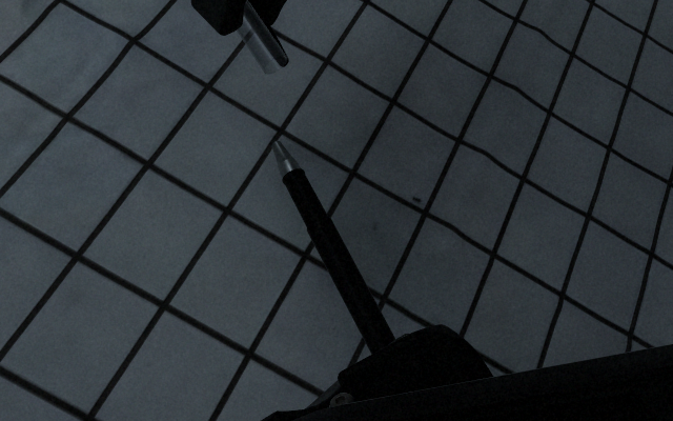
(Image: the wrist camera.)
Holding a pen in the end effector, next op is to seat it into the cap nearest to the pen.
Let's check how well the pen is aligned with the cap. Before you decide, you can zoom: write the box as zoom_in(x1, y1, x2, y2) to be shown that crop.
zoom_in(180, 30, 380, 230)
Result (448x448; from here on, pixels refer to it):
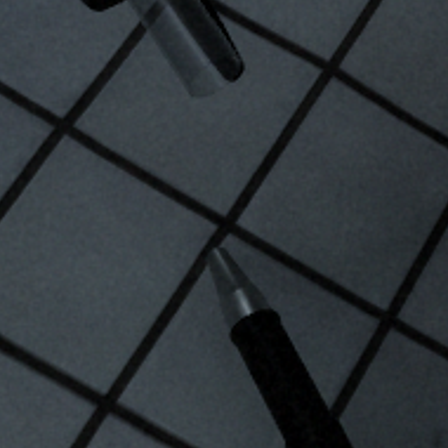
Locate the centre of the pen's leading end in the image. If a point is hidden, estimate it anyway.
[215, 253]
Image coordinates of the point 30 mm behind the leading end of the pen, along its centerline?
[293, 399]
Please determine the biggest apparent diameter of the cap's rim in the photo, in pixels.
57 px
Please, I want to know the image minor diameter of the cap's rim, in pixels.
26 px
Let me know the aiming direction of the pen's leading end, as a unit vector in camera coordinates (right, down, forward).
[-0.44, -0.80, 0.40]
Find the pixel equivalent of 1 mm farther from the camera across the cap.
2.9
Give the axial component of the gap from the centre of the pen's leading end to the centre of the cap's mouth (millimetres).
20.5 mm
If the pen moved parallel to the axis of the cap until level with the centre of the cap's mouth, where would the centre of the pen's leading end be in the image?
[151, 155]
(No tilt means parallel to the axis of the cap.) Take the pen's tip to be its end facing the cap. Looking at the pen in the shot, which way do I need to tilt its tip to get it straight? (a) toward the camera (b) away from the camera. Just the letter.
a
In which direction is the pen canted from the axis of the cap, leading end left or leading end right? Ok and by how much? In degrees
Right, 4°
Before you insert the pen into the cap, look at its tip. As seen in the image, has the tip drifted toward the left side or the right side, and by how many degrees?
The right side, 4 degrees
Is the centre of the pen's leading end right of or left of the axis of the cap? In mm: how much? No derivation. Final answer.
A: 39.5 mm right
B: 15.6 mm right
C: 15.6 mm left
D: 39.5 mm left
C
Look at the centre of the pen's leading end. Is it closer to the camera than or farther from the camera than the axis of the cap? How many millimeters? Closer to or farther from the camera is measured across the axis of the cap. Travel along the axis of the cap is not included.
Farther, 10.8 mm
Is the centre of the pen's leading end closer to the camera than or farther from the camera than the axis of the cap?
Farther
